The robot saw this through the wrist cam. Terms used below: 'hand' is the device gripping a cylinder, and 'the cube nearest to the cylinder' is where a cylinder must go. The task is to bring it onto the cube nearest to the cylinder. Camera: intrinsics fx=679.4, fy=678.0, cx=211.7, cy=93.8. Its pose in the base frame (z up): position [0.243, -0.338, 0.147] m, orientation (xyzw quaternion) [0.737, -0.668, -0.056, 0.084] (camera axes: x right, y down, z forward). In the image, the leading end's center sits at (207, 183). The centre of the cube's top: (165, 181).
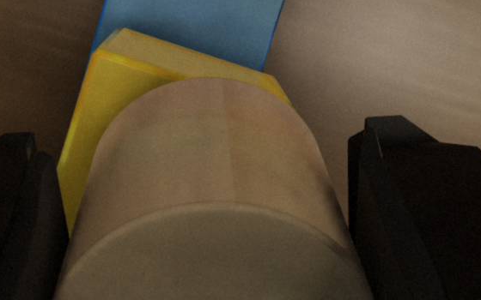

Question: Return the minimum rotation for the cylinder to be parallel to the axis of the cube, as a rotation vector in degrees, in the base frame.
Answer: [-1, 10, 0]

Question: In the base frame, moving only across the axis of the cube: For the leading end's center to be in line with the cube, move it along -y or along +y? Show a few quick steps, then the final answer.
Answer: Move right ≈ -5.6 mm, along [0.07, -1.00, 0.00]
Move to the far side ≈ 1.2 mm, along [-1.00, -0.07, 0.00]
y: -5.6 × -1.0 + 1.2 × -0.07 = 5.5 mm
Final answer: +y

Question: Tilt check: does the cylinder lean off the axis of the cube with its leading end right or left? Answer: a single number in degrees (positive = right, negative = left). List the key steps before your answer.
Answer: Leading end at (207, 183)
20 mm back along its center line: (211, 279)
If it were straight, that would be at (212, 248)
The difference has a component of 0.6 px right
At about 9.83 px/mm, that's 0.6 / 9.83 = 0.1 mm
Its tail end leans asin(0.1 / 20) = 0° that way
Final answer: 0

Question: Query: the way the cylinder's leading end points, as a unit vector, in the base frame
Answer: [0.18, 0.02, -0.98]

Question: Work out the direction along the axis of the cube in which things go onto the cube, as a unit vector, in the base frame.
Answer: [0.00, 0.00, -1.00]

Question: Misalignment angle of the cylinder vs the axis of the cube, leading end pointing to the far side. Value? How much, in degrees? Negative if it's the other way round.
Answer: -10

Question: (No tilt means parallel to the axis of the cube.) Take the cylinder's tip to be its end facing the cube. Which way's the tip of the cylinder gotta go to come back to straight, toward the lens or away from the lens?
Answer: Away

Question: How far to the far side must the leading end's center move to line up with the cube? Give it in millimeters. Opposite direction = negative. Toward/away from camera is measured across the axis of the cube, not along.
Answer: 1.2

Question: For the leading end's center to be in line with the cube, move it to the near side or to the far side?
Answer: far side
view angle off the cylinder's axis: 29°
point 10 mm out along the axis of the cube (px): (162, 208)
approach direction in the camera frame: [-0.03, -0.20, 0.98]
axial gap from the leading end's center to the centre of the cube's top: 3.8 mm
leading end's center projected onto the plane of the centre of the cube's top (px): (207, 173)
